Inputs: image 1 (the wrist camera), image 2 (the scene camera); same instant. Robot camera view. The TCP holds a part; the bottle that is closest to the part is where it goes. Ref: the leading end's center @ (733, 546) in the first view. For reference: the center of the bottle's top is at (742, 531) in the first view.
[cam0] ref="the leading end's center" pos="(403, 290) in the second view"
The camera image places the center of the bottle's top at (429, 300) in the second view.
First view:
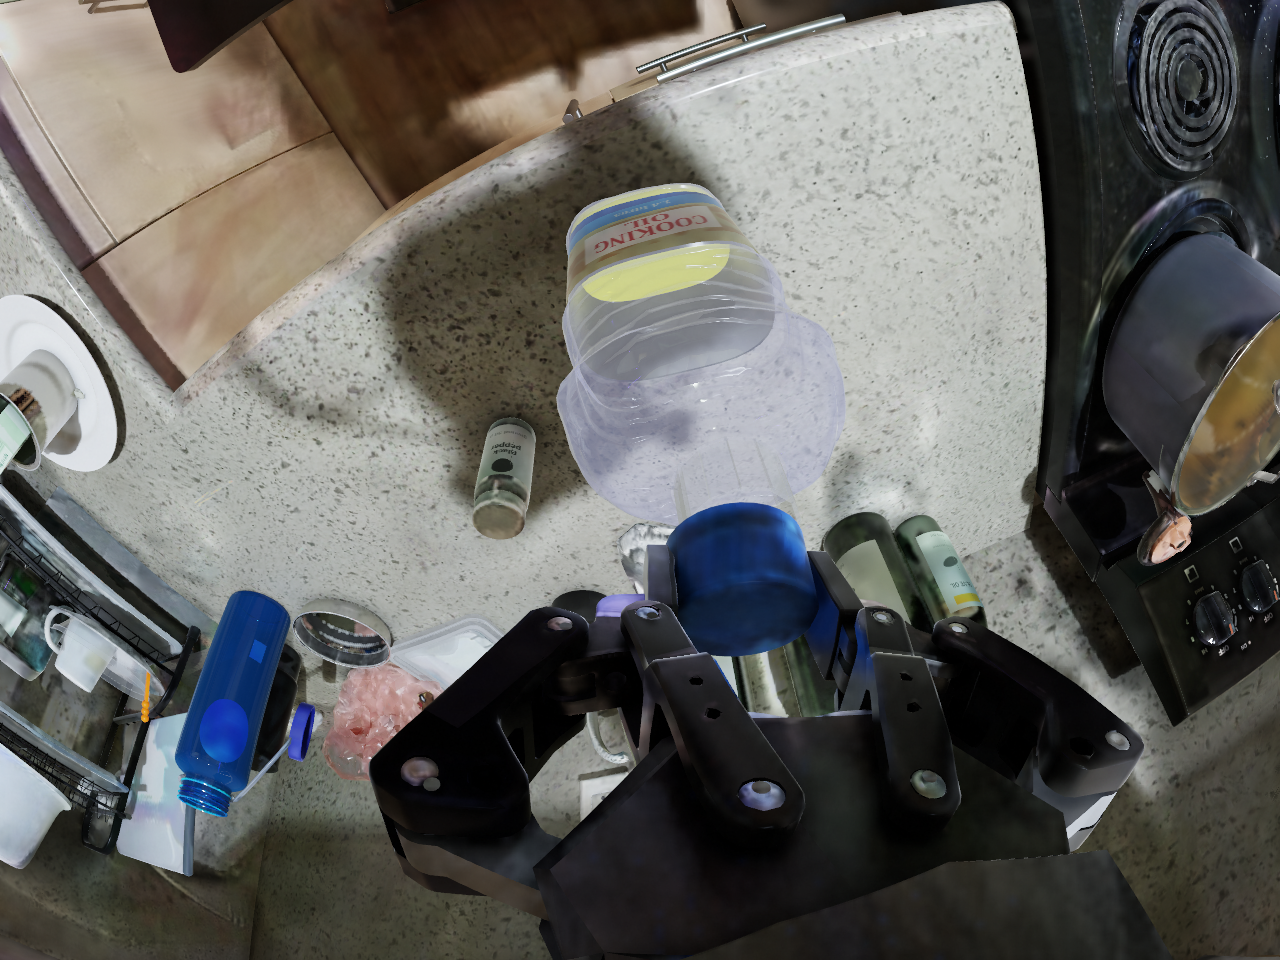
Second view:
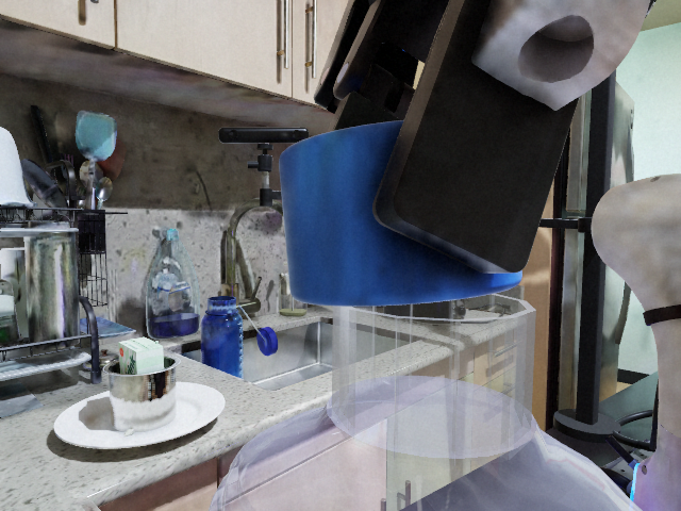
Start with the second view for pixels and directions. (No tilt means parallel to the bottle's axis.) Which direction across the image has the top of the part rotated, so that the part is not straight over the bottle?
Left

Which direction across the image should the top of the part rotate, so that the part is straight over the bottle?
Right

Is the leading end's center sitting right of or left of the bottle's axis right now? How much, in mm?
left, 5 mm

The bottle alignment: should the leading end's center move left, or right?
right
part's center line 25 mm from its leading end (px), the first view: (743, 619)
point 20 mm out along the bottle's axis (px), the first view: (756, 585)
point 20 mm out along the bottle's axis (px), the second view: (432, 192)
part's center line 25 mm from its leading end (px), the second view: (392, 156)
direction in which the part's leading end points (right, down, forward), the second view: [0.09, 1.00, 0.04]
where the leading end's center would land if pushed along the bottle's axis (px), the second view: (402, 299)
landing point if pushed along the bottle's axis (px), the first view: (732, 541)

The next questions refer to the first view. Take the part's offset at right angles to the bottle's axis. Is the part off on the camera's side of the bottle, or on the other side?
the other side

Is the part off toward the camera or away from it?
away
